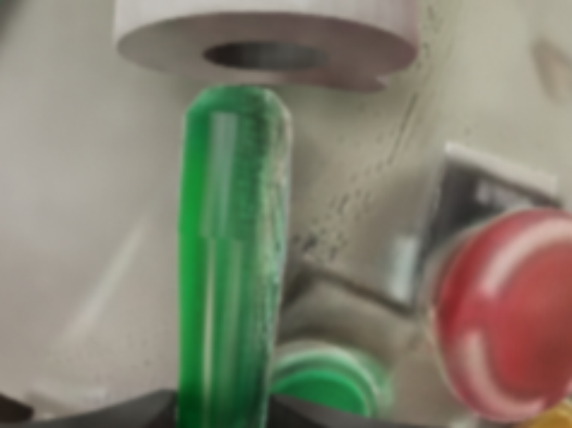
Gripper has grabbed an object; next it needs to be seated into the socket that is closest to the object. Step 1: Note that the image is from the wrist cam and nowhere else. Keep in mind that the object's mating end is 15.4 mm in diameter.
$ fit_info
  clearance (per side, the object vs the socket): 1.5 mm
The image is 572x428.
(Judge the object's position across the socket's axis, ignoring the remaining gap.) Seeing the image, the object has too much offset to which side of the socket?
The left
